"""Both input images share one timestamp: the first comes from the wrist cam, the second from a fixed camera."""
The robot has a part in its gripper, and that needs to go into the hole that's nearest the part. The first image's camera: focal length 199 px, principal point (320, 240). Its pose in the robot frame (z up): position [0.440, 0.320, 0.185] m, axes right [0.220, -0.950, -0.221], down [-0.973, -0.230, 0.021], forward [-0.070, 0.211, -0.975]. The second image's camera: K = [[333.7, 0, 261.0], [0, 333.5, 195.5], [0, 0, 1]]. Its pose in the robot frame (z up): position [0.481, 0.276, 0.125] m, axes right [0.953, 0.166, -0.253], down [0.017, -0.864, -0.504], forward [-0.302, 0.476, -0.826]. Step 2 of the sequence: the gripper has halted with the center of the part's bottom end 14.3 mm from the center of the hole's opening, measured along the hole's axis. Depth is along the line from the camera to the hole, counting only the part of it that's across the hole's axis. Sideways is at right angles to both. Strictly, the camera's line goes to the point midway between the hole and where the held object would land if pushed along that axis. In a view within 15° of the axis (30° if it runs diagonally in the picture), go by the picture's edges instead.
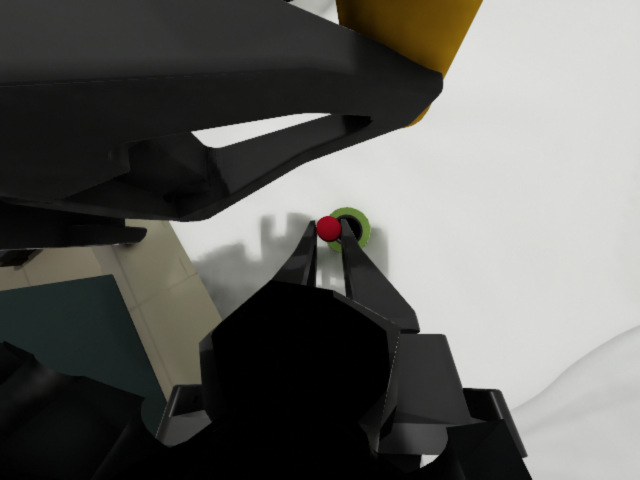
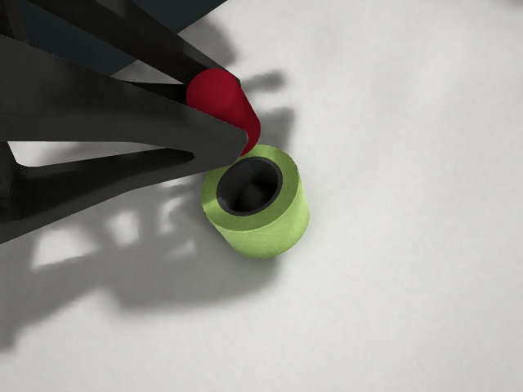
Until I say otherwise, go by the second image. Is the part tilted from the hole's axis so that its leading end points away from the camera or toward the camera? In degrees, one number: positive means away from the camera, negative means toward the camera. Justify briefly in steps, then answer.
If it were straight, the part would be seen about 46° from end-on
It's seen about 33° from end-on
Its rear end leans 46 - 33 = 13° toward the camera, so its leading end points away from the camera
Final answer: 13

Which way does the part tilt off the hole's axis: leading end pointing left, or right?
Right

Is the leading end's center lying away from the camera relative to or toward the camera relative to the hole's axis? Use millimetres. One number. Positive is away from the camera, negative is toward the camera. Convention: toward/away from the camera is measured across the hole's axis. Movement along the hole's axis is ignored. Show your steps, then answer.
Leading end at (235, 134), hole at (248, 184)
Gap along the axis ≈ 14.3 mm
Pushed straight in, it lands at (248, 159)
Its miss has a component of 22.5 px away from the camera
Scale that way ≈ 2.17 px/mm
Offset = 22.5 / 2.17 = 10.4 mm
Final answer: 10.4

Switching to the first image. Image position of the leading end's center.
(328, 229)

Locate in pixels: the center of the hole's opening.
(346, 230)

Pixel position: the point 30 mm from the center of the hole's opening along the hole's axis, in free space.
(341, 229)

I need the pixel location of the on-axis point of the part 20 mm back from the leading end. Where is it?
(331, 229)

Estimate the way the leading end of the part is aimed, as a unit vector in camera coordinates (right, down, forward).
[-0.02, -0.04, 1.00]

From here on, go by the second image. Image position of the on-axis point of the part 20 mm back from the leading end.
(212, 101)

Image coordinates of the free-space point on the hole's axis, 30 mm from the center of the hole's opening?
(217, 126)

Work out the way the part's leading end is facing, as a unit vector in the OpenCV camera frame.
[0.25, 0.28, 0.93]

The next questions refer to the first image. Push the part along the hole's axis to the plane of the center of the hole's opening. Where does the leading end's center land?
(332, 230)

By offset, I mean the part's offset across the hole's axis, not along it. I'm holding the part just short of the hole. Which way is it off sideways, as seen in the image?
Left.

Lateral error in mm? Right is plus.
-11.1 mm

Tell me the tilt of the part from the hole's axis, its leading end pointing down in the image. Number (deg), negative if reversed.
-1
